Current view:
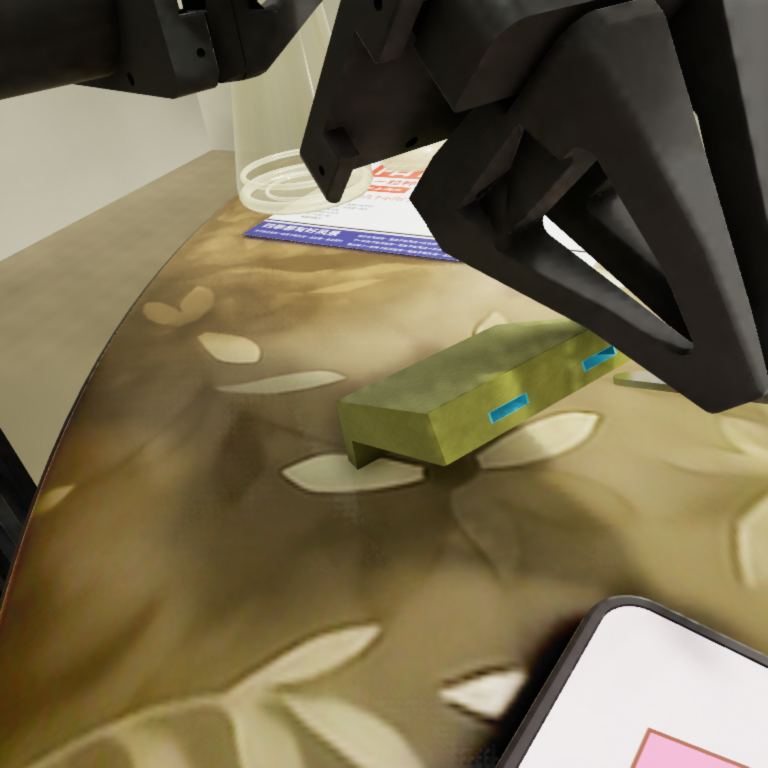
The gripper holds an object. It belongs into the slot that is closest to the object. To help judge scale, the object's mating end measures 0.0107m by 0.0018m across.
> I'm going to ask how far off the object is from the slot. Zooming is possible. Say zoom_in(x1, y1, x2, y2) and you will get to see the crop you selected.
zoom_in(560, 300, 690, 430)
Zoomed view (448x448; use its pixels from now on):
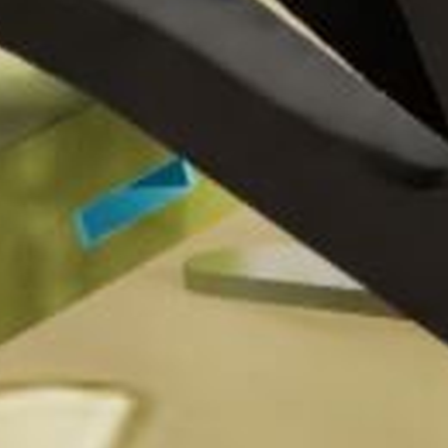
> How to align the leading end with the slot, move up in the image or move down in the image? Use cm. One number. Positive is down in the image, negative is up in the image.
-0.5
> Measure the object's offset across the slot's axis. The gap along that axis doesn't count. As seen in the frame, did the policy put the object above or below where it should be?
Below
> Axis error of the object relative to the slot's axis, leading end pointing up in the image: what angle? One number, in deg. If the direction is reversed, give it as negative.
+4
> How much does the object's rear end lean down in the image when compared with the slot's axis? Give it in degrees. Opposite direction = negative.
+4
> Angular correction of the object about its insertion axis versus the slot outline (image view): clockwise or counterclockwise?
counterclockwise
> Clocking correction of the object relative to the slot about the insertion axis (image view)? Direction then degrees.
CCW 12 deg
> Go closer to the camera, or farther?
Closer.
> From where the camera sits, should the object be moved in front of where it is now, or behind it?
in front
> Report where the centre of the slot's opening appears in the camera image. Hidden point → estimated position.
(135, 199)
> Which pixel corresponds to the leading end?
(201, 264)
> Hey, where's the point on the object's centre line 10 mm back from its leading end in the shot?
(311, 276)
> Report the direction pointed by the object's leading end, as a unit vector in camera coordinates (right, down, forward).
[-0.47, -0.10, 0.88]
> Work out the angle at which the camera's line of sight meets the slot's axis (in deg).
46°
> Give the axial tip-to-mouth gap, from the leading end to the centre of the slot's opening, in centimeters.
0.5 cm
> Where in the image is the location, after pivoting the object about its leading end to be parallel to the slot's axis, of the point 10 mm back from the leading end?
(309, 267)
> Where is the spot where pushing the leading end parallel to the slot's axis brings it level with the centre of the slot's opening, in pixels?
(149, 263)
